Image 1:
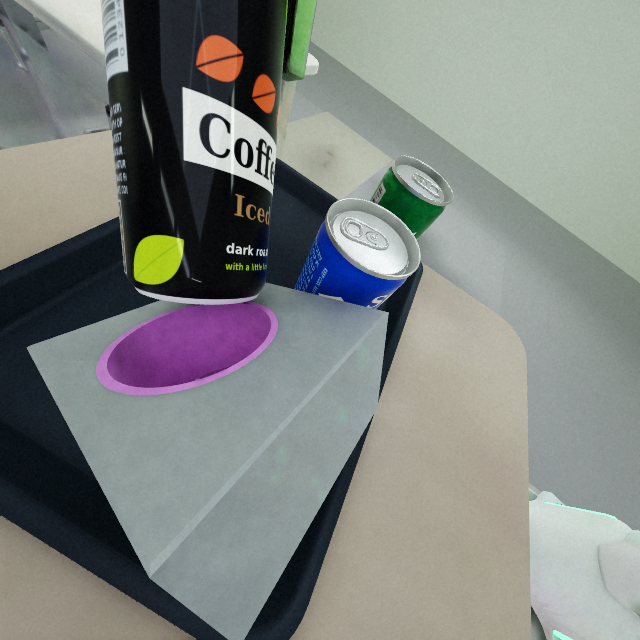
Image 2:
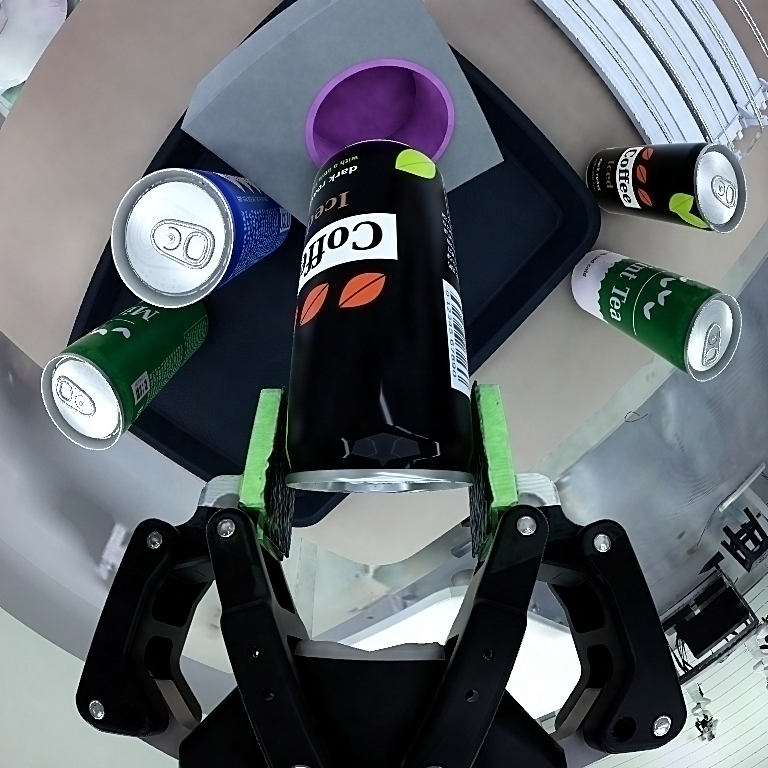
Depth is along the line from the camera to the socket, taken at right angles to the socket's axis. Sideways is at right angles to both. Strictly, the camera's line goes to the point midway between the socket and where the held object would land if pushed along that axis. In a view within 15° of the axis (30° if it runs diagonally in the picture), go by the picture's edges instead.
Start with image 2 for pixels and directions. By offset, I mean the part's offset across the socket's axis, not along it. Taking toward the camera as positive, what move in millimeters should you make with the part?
17 mm

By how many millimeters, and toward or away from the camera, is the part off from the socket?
17 mm away from the camera.

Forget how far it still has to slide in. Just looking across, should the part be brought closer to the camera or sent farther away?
closer

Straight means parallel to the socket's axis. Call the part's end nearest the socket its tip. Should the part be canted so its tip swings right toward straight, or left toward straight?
Left

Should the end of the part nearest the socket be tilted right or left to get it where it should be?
left

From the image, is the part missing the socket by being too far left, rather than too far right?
Yes

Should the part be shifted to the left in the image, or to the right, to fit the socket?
It should be shifted to the right.

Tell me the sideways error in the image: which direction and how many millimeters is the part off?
Left, 13 mm
